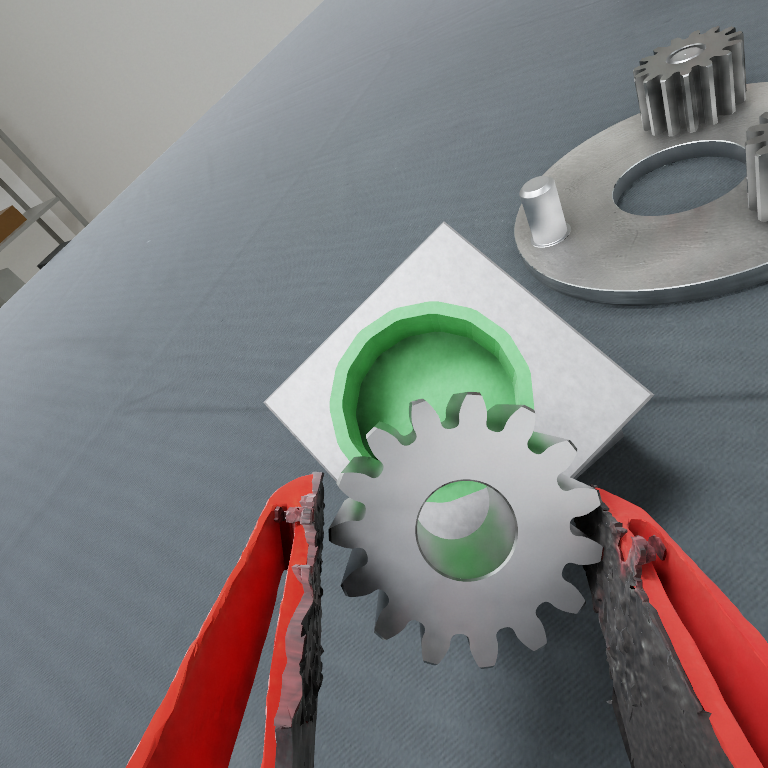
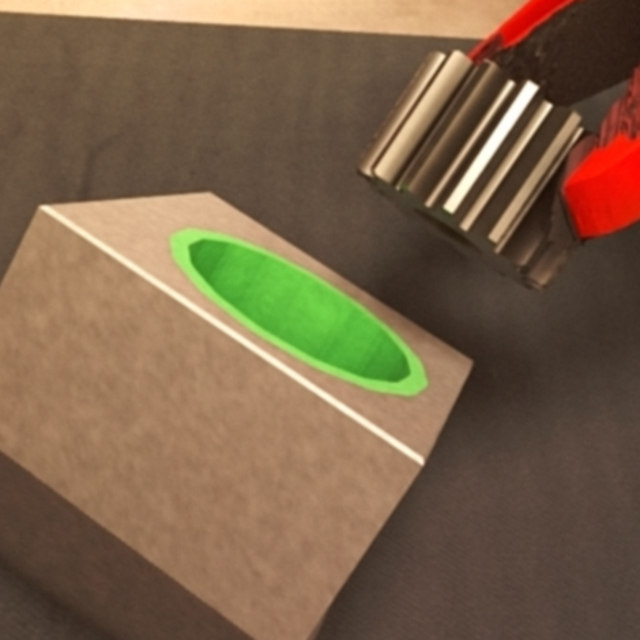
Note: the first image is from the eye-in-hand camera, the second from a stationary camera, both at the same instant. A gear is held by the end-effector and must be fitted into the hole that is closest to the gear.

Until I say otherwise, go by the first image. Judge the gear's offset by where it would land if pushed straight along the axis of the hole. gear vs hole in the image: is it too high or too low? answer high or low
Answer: low

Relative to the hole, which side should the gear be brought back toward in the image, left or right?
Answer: Left

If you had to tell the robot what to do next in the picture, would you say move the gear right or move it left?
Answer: I'd say move it left.

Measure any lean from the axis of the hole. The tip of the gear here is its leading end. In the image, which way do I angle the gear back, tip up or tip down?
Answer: Tip down

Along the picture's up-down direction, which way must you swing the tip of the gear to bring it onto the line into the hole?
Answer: Downward

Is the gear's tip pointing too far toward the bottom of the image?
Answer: No

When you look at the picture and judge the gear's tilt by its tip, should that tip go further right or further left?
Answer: The tip should go further right.

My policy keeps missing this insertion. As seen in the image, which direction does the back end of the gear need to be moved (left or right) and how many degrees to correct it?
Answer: Left, 8.6 degrees
